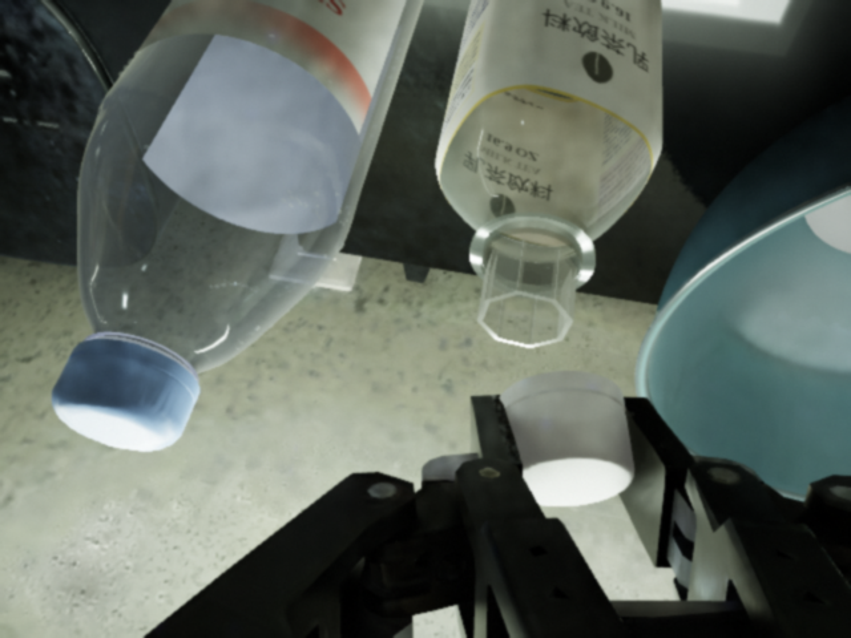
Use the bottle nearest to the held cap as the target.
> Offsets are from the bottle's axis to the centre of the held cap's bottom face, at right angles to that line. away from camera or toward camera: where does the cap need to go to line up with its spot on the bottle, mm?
toward camera, 3.3 mm
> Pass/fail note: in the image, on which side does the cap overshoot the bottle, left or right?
Right
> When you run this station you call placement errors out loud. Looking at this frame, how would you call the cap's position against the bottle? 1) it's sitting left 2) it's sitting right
2
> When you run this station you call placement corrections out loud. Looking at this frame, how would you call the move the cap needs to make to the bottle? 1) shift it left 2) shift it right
1
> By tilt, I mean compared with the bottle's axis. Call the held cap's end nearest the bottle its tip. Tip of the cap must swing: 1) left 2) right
2
